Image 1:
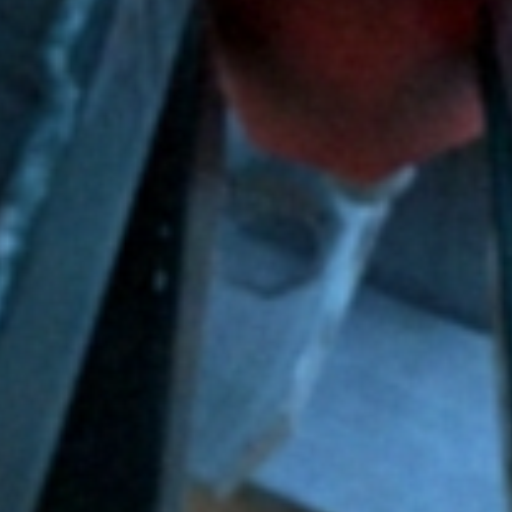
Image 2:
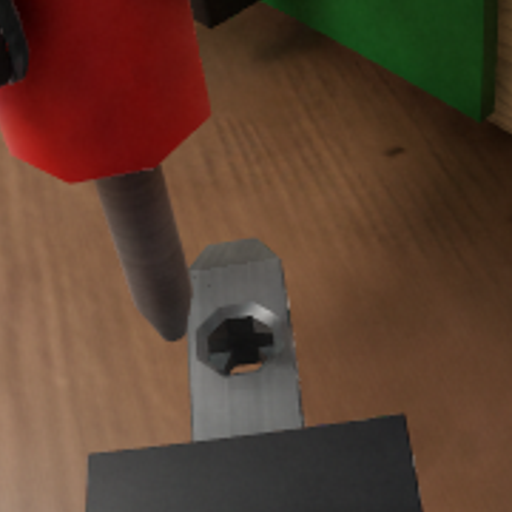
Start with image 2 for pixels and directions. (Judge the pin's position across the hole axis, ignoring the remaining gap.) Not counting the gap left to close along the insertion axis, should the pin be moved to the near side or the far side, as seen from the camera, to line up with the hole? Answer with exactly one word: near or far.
far
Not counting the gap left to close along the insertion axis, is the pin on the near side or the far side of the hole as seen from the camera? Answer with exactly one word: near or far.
near
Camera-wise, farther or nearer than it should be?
Nearer
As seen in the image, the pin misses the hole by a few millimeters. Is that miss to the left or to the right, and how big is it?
To the left, 6.1 mm
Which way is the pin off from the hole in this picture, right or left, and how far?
Left, 6.1 mm
